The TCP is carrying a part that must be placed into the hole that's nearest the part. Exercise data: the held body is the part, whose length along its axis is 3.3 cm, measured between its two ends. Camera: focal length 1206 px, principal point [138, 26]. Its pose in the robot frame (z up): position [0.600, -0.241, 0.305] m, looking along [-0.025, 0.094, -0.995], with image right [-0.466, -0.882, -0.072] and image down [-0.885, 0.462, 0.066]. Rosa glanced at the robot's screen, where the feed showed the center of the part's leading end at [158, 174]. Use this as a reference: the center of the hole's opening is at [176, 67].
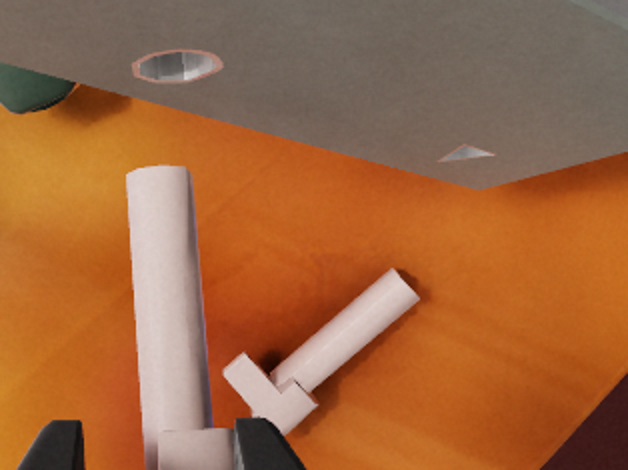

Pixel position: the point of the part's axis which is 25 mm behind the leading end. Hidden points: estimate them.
[178, 451]

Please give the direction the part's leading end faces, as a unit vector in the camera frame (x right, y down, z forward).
[-0.06, -0.92, 0.39]

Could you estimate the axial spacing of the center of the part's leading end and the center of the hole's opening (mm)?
12.2 mm

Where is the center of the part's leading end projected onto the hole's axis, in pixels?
[184, 183]

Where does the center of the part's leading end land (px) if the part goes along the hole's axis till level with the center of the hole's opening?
[151, 55]

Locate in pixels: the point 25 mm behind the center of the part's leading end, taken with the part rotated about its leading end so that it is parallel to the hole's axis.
[175, 452]

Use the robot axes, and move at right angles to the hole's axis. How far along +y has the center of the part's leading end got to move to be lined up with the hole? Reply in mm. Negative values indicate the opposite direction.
-1.4

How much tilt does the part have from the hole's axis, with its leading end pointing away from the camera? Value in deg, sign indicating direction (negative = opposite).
0

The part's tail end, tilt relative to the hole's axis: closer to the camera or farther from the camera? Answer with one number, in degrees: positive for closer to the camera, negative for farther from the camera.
0

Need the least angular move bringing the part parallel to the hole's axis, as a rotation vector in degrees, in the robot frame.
[0, 0, -1]

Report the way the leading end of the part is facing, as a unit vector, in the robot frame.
[0.83, -0.33, -0.44]

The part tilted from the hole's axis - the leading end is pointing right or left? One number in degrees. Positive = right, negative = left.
-1

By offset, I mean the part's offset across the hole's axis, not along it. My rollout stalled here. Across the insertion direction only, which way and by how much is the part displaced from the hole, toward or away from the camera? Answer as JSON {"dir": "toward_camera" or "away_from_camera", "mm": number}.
{"dir": "toward_camera", "mm": 3.6}

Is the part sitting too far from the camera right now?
No

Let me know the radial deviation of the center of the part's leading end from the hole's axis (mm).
4.3 mm
